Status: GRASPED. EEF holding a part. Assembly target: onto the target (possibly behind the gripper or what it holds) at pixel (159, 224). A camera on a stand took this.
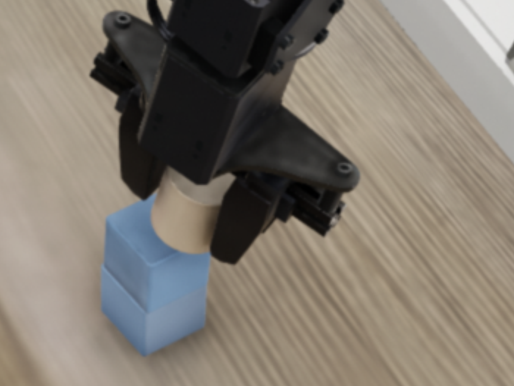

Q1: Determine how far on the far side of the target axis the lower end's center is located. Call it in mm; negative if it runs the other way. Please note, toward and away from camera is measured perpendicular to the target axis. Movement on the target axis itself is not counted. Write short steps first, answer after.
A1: Lower end at (189, 222), target at (159, 224)
Gap along the axis ≈ 11.7 mm
Pushed straight on, it lands at (187, 245)
Its miss has a component of 18.3 px to the near side
Scale that way ≈ 1.98 px/mm
Offset = 18.3 / 1.98 = 9.2 mm
So: -9.2
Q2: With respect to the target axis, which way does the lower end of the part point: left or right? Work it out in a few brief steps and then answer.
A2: Lower end at (189, 222)
20 mm back along its center line: (202, 188)
If it were straight, that would be at (192, 183)
The difference has a component of 9.9 px right
At about 2.84 px/mm, that's 9.9 / 2.84 = 3.5 mm
Its rear end leans asin(3.5 / 20) = 10° that way, so its lower end points left
So: Left
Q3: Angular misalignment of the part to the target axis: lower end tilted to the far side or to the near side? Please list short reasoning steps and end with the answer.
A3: Lower end at (189, 222)
20 mm back along its center line: (202, 188)
If it were straight, that would be at (192, 183)
The difference has a component of 3.9 px to the near side
At about 2.0 px/mm, that's 3.9 / 2.0 = 2.0 mm
Its rear end leans asin(2.0 / 20) = 6° that way, so its lower end points to the far side
So: Far side
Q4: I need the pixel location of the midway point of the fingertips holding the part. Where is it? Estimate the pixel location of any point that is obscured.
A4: (190, 214)
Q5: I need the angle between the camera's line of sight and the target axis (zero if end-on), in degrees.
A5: 44 deg
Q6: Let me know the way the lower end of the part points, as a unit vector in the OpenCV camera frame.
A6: [-0.25, 0.59, 0.77]
